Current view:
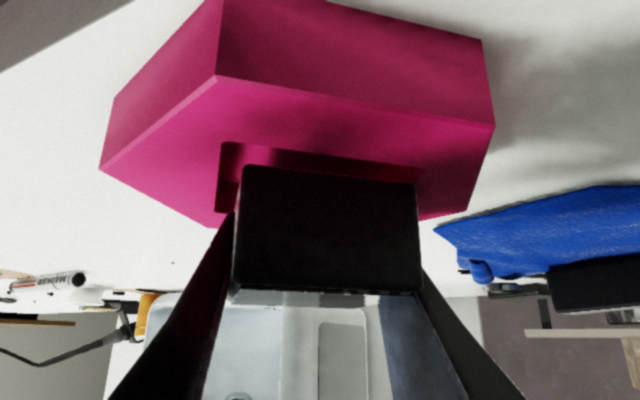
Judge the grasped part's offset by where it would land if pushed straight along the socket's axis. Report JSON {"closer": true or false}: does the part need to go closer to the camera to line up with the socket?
{"closer": true}

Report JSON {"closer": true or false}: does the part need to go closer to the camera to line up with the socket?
{"closer": true}

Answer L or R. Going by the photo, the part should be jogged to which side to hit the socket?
L

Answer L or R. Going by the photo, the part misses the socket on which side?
R
